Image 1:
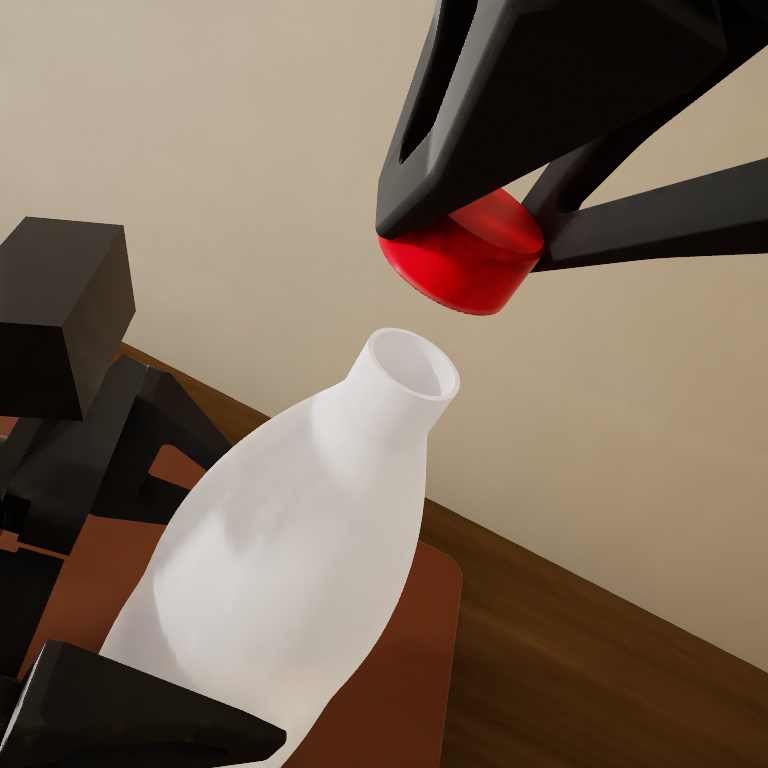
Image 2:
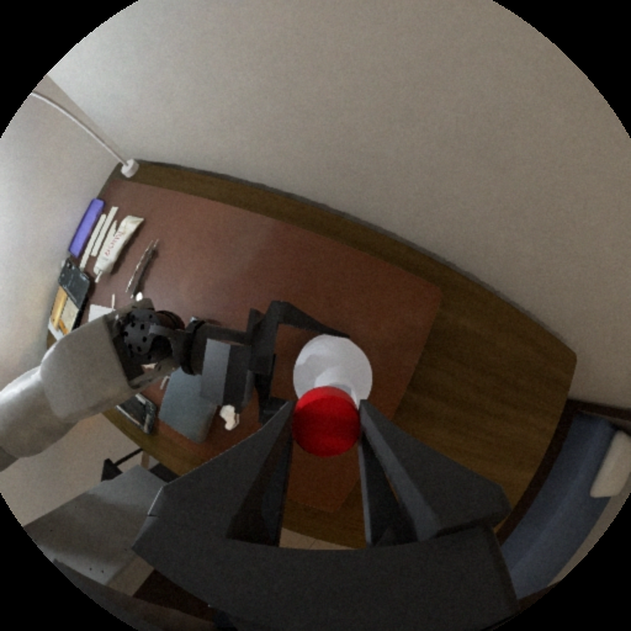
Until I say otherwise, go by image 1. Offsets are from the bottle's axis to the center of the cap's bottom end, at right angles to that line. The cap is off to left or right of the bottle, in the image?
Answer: Left

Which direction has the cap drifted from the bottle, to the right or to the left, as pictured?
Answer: It has drifted to the left.

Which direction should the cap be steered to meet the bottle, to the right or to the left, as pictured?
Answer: It should be steered to the right.

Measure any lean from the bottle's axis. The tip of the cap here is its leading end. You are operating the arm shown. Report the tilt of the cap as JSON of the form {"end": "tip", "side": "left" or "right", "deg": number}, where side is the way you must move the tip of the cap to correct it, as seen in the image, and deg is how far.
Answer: {"end": "tip", "side": "right", "deg": 2.4}

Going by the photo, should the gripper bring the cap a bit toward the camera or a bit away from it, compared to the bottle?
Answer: A bit away from the camera, 4 mm.

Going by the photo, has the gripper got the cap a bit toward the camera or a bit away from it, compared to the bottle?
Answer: A bit toward the camera, 4 mm.

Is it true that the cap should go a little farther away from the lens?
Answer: Yes

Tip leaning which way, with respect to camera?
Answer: Away from the camera.
